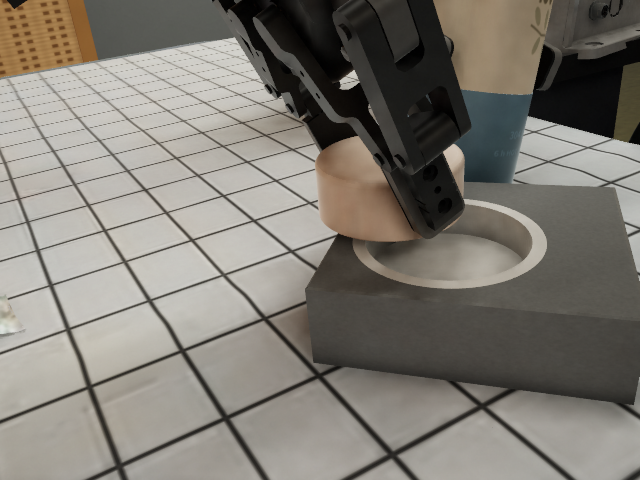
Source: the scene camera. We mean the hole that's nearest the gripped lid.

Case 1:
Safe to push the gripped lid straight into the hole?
Not yet. Shift the gripped lid 23.8 mm right and 24.1 mm towards the camera. Then push it straight in.

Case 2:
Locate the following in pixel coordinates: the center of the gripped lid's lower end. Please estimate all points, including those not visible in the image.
[389, 208]

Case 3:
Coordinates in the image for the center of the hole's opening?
[446, 237]

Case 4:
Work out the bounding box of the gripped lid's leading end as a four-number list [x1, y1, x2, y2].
[319, 181, 462, 242]

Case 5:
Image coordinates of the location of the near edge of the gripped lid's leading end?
[387, 242]

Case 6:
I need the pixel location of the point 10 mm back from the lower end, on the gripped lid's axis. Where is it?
[389, 188]

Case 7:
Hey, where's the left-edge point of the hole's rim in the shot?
[365, 238]

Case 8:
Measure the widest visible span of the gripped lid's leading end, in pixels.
143

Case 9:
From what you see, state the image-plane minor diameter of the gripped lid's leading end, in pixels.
61

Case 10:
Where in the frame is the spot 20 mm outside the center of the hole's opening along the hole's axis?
[447, 192]

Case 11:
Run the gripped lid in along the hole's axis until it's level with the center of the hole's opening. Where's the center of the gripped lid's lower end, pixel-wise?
[390, 213]
